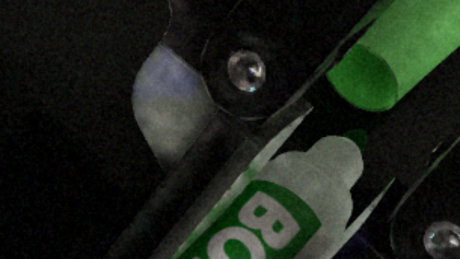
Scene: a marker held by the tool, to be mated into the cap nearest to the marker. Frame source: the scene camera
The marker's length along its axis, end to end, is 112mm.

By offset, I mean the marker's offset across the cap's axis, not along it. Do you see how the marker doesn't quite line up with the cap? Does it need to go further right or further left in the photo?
It needs to go further left.
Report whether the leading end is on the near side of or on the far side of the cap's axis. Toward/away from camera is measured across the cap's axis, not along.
far side
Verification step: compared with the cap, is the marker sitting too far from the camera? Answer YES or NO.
YES
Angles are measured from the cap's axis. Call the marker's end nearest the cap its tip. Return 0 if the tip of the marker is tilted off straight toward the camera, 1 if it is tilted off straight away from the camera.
1
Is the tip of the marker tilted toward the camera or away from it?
away
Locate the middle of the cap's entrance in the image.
[359, 77]
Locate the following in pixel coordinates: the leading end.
[362, 132]
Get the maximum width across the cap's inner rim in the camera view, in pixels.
79
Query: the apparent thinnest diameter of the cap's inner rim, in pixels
51
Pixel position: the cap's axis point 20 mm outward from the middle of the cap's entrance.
[296, 143]
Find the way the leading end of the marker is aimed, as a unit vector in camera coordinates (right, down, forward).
[0.61, -0.47, 0.64]
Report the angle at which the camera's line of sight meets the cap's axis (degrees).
49
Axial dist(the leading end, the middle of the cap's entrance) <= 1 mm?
no
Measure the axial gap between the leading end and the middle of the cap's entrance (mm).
5.5
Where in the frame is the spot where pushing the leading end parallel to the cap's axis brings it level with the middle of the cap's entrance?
[378, 114]
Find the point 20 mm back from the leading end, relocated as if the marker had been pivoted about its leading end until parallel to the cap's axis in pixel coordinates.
[298, 203]
